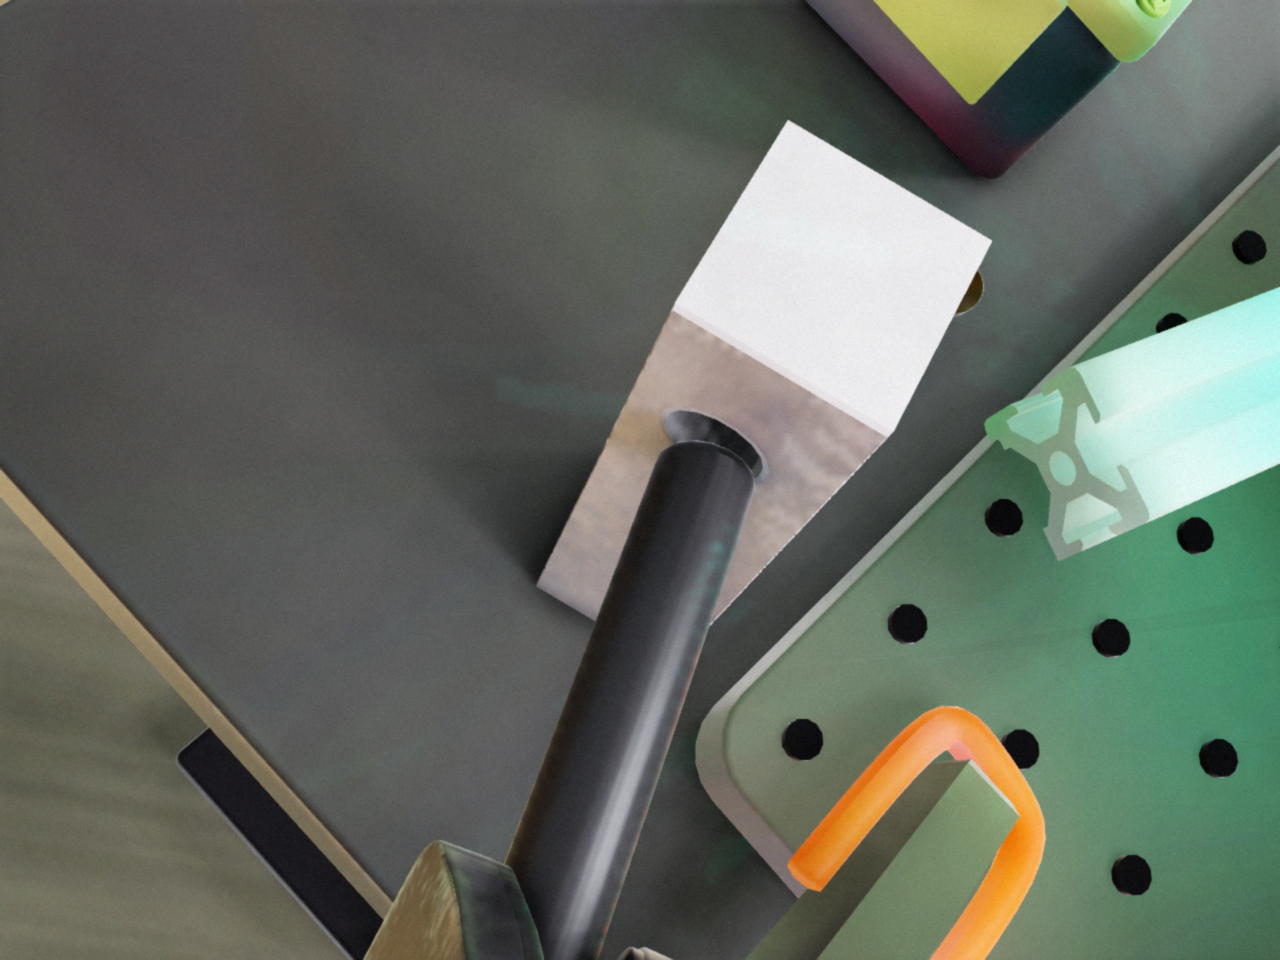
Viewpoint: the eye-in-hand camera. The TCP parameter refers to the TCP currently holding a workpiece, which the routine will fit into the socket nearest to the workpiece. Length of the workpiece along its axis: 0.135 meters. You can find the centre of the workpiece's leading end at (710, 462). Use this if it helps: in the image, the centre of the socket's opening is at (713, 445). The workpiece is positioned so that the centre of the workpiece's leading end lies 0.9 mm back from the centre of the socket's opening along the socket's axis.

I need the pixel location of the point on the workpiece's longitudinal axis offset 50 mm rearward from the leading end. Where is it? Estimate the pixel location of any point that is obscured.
(555, 901)
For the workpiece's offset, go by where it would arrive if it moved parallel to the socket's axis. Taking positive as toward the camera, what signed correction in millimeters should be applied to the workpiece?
+2 mm
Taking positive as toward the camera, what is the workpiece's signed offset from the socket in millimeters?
-2 mm
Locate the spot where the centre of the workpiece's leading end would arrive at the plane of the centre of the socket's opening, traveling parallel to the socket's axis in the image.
(713, 456)
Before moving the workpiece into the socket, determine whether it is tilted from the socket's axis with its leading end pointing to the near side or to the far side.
far side
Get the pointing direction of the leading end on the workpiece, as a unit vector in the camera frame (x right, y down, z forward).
[0.31, -0.81, 0.50]
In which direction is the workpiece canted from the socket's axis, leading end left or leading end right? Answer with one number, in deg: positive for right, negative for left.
-9
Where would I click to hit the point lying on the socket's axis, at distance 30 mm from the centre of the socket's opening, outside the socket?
(577, 681)
